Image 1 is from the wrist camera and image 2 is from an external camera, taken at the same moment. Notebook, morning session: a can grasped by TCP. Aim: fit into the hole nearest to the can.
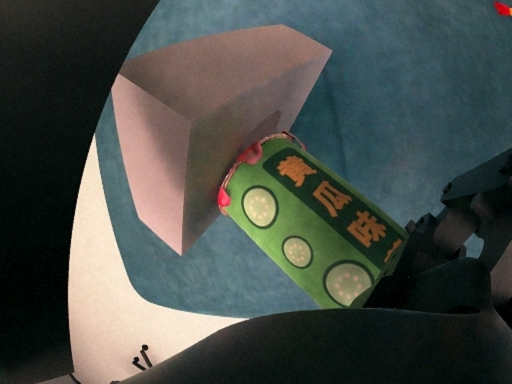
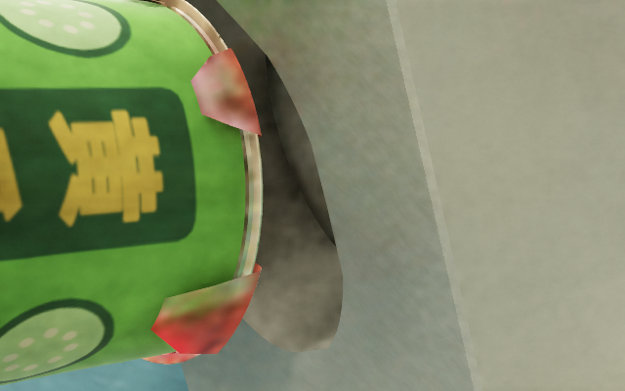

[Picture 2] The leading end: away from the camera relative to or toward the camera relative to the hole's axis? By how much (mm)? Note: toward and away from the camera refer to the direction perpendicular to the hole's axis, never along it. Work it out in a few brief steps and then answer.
Picture 2: leading end at (152, 179), hole at (234, 178)
Picture 1: leading end at (259, 176), hole at (250, 155)
Let g be the gap along the axis, d the offset away from picture 2's camera, and s the offset downward in picture 2
s ≈ -5.0 mm
In picture 2 it looks 14.1 mm out along the axis: 0.93 g + 0.38 d = 14.1
In picture 1 it looks 7.3 mm across the axis (down is positive): 0.51 d - 0.86 s = 7.3
Solving: g = 12.8 mm, d = 5.9 mm
=> Away, 5.9 mm
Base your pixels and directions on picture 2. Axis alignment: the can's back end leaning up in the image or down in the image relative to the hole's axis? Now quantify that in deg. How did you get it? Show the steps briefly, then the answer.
Leading end at (152, 179)
20 mm back along its center line: (54, 186)
If it were straight, that would be at (50, 216)
The difference has a component of 26.1 px up in the image
At about 5.77 px/mm, that's 26.1 / 5.77 = 4.5 mm
Its back end leans asin(4.5 / 20) = 13° that way, so its leading end points down in the image
=> Up, 13°
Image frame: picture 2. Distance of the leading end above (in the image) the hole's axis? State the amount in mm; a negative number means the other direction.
+5.0
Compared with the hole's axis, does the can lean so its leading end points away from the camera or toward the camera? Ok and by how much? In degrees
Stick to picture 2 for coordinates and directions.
Away, 16°
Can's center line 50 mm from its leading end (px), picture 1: (316, 225)
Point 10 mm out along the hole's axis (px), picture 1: (262, 164)
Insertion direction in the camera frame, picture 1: [-0.80, -0.59, 0.10]
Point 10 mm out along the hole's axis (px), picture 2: (186, 196)
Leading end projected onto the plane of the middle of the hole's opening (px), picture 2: (214, 157)
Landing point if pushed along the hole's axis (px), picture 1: (244, 164)
